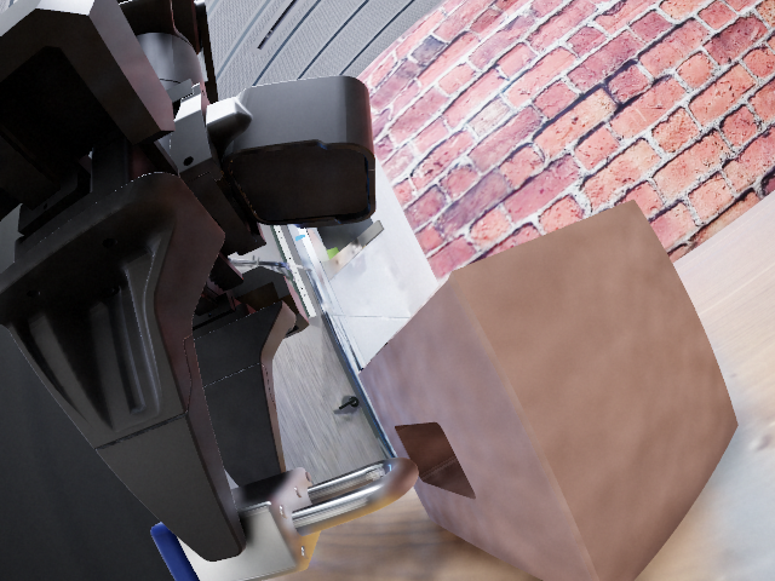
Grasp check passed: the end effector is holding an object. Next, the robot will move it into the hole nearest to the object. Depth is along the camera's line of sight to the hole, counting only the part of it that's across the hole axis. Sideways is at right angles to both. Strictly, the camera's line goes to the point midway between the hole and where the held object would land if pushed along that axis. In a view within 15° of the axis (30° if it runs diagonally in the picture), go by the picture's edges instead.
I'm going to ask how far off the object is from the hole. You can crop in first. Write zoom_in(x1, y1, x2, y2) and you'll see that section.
zoom_in(220, 241, 560, 581)
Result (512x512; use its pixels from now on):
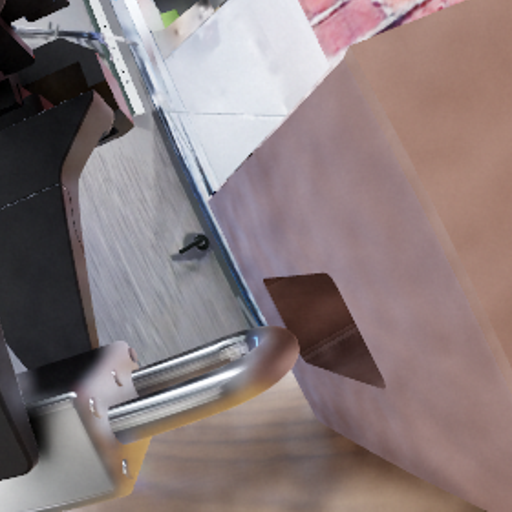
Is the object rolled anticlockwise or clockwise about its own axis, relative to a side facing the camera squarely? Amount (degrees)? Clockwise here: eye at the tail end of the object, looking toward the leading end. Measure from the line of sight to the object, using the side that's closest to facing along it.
15° clockwise
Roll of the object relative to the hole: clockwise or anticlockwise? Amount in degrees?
3° clockwise
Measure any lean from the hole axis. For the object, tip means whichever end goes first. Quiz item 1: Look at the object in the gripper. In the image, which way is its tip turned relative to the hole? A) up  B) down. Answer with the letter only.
B
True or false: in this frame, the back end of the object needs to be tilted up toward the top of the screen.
False
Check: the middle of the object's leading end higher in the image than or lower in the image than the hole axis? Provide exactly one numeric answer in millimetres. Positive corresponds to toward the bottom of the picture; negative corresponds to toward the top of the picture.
0.6
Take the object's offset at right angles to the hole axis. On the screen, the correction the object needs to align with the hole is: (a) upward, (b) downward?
(a) upward
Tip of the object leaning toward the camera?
Yes
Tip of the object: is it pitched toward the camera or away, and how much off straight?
Toward, 12°
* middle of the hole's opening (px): (314, 326)
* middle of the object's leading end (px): (297, 339)
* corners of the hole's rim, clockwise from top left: (261, 278), (329, 271), (389, 391), (303, 361)
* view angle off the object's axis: 89°
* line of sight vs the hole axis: 75°
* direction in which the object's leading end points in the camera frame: [0.92, -0.38, 0.14]
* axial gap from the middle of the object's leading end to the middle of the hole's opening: 4.0 mm
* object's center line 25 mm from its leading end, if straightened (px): (170, 402)
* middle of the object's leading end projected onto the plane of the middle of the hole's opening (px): (315, 329)
